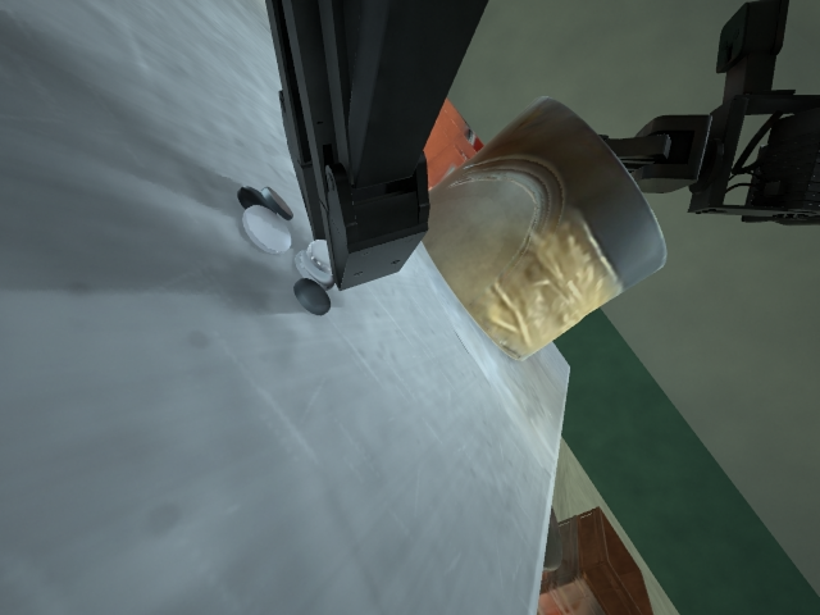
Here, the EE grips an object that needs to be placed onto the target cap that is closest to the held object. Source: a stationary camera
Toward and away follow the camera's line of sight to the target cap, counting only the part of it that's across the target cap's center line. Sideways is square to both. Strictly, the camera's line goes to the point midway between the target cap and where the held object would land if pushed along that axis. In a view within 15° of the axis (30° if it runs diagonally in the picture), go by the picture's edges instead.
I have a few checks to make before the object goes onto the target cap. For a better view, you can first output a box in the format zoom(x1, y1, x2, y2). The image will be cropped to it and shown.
zoom(240, 180, 370, 310)
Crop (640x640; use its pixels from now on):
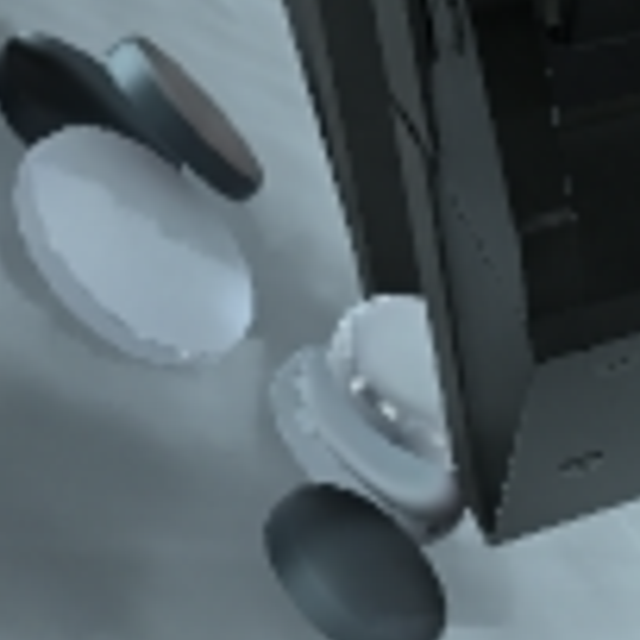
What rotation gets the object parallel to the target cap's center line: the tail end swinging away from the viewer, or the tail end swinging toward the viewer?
Away
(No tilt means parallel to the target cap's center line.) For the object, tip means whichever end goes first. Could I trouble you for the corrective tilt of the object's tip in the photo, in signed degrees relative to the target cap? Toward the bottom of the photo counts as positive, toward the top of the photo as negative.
-15.3°
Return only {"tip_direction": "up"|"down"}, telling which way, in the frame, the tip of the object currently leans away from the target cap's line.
{"tip_direction": "down"}
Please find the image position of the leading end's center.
[441, 394]
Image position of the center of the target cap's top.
[387, 432]
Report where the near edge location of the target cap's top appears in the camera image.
[344, 470]
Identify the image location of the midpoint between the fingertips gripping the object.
[570, 354]
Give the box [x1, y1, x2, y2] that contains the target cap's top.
[292, 339, 474, 527]
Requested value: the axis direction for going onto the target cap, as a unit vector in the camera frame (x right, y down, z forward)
[-0.76, 0.55, 0.34]
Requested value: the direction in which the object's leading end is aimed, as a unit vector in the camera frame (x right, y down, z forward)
[-0.54, 0.65, 0.54]
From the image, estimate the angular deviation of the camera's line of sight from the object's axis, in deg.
56.5
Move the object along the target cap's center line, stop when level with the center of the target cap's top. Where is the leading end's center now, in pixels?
[394, 435]
